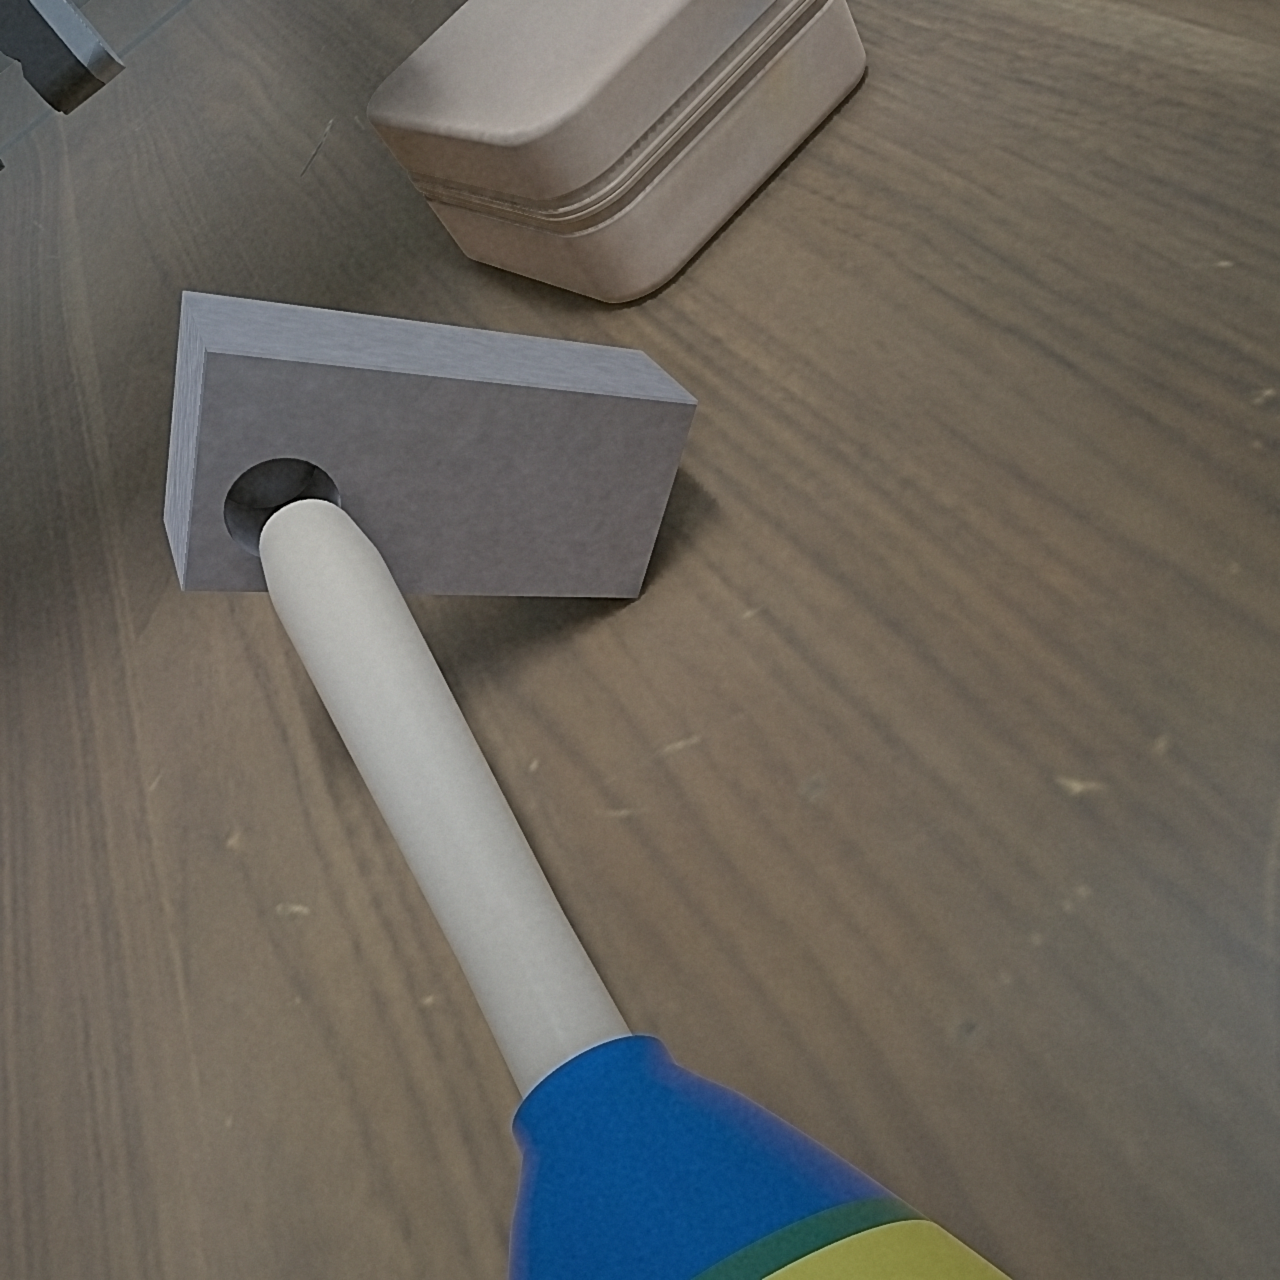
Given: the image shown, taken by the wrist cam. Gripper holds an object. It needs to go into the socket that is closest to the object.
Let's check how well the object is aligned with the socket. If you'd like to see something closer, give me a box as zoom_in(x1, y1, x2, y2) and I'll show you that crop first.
zoom_in(90, 320, 580, 810)
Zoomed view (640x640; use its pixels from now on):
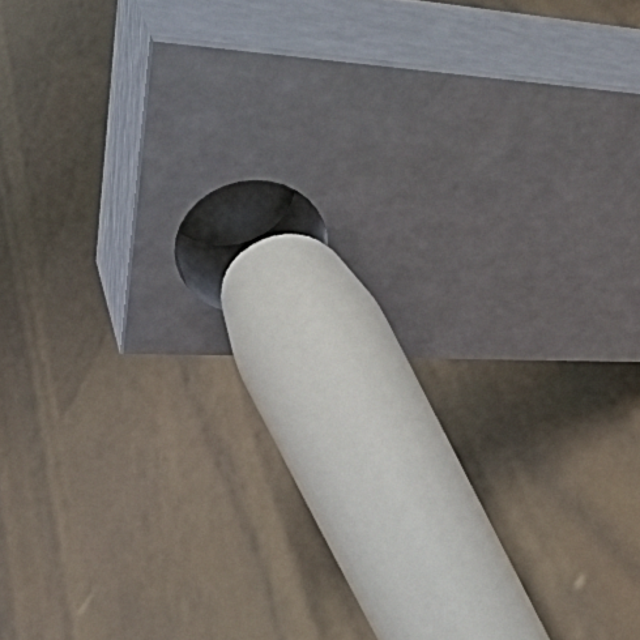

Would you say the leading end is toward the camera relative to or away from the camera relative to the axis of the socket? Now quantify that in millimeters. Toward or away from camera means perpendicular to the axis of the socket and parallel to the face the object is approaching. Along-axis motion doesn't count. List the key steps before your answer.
Leading end at x=277, y=276, socket at x=252, y=248
Gap along the axis ≈ 8.2 mm
Pushed straight in, it lands at x=263, y=243
Its miss has a component of 0.2 px toward the camera
Scale that way ≈ 7.28 px/mm
Offset = 0.2 / 7.28 = 0.0 mm
Final answer: 0.0 mm

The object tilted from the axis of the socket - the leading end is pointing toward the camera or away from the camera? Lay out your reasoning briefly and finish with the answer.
If it were straight, the object would be seen about 31° from end-on
It's seen about 36° from end-on
Its tail end leans 36 - 31 = 5° away from the camera, so its leading end points toward the camera
Final answer: toward

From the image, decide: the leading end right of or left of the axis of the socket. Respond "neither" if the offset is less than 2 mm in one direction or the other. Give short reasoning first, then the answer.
Leading end at x=277, y=276, socket at x=252, y=248
Gap along the axis ≈ 8.2 mm
Pushed straight in, it lands at x=263, y=243
Its miss has a component of 12.1 px right
Scale that way ≈ 8.41 px/mm
Offset = 12.1 / 8.41 = 1.4 mm
Final answer: neither

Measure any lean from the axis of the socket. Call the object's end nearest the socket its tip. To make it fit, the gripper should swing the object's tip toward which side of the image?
Right

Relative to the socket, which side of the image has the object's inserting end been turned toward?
Left

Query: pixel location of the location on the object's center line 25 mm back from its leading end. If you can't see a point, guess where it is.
x=341, y=401

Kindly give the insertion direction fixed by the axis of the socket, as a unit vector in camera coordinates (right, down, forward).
[-0.41, -0.55, 0.73]

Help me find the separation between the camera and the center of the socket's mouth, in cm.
20.0 cm

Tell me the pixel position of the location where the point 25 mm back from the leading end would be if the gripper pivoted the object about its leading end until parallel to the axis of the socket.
x=326, y=388
